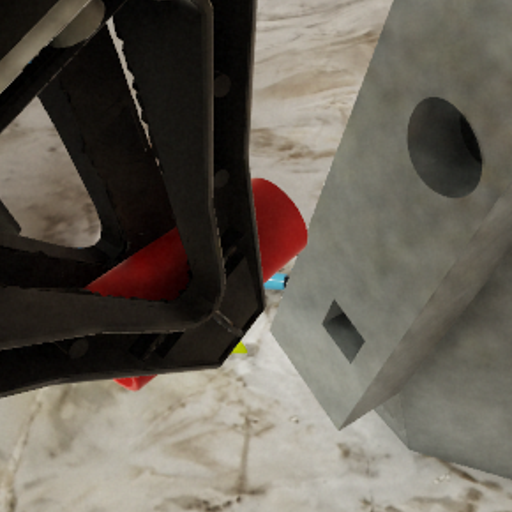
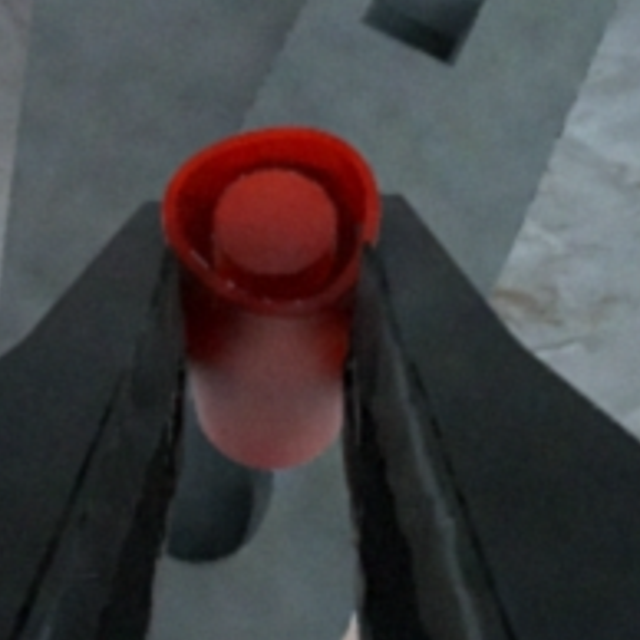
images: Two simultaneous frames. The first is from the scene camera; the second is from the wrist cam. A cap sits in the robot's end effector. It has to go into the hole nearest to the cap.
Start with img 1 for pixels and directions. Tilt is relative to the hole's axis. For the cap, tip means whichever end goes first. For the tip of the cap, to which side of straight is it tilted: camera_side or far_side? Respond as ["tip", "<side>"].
["tip", "far_side"]
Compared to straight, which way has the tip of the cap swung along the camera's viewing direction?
Away from the camera
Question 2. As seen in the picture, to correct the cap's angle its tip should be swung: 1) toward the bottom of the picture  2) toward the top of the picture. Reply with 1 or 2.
1
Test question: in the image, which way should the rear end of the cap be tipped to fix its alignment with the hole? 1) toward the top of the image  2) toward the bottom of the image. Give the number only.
1
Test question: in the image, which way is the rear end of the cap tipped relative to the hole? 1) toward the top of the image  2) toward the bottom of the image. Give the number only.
2
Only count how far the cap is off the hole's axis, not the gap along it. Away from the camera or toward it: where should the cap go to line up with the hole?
Toward it
